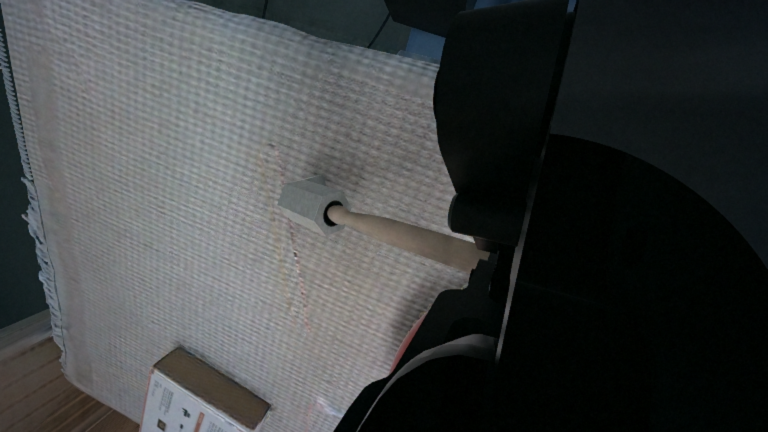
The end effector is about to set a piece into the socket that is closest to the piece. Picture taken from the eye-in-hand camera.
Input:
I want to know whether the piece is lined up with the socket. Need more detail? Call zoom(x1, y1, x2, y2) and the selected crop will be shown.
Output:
zoom(310, 170, 410, 270)
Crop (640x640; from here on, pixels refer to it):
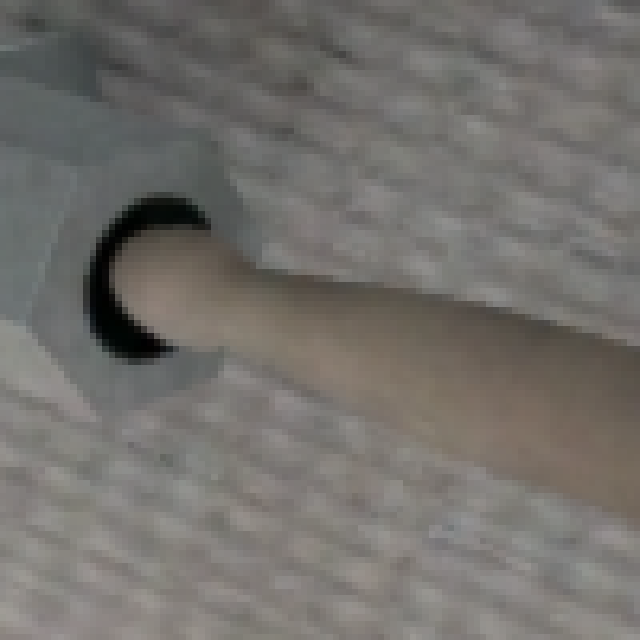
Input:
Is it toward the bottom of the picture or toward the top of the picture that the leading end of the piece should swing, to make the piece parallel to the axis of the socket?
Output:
up
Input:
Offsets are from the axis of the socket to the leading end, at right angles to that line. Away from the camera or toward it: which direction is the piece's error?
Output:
Toward the camera.
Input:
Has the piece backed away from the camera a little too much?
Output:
No
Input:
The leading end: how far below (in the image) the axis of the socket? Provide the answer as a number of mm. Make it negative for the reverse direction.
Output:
0
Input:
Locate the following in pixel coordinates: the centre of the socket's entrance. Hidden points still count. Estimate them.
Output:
(154, 279)
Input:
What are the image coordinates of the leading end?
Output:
(126, 265)
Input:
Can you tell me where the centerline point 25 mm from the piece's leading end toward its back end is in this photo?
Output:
(278, 315)
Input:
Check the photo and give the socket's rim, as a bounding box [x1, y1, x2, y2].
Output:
[89, 201, 214, 356]
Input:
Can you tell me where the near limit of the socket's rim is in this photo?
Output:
(95, 257)
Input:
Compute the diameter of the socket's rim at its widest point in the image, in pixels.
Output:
160
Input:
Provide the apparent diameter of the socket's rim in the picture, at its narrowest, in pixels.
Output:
117
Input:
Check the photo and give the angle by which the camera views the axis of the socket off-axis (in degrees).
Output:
43
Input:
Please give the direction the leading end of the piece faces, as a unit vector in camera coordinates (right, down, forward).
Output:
[-0.78, -0.23, 0.58]
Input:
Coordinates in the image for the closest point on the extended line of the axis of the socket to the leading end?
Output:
(158, 281)
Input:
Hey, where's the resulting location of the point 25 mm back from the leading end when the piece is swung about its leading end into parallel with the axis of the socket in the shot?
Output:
(274, 321)
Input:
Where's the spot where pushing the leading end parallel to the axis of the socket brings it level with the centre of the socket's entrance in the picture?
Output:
(122, 263)
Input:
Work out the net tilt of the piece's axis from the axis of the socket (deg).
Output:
2
